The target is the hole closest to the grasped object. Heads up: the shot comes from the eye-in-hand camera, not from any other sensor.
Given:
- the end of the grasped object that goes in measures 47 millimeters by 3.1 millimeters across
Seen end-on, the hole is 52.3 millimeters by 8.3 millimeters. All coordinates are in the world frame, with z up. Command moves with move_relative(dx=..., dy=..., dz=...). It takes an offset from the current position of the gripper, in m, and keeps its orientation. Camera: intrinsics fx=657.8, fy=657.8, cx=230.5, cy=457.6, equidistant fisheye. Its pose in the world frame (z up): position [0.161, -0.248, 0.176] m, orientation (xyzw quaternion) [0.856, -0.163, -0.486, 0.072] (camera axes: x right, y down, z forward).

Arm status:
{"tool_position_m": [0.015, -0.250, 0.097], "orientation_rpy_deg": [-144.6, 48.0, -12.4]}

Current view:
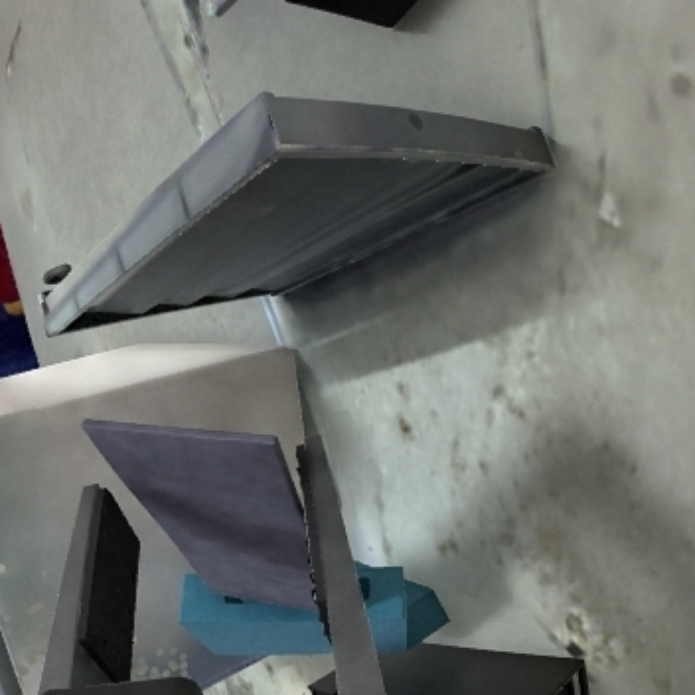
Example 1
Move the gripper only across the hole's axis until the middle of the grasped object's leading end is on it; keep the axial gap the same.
move_relative(dx=0.004, dy=0.001, dz=-0.007)
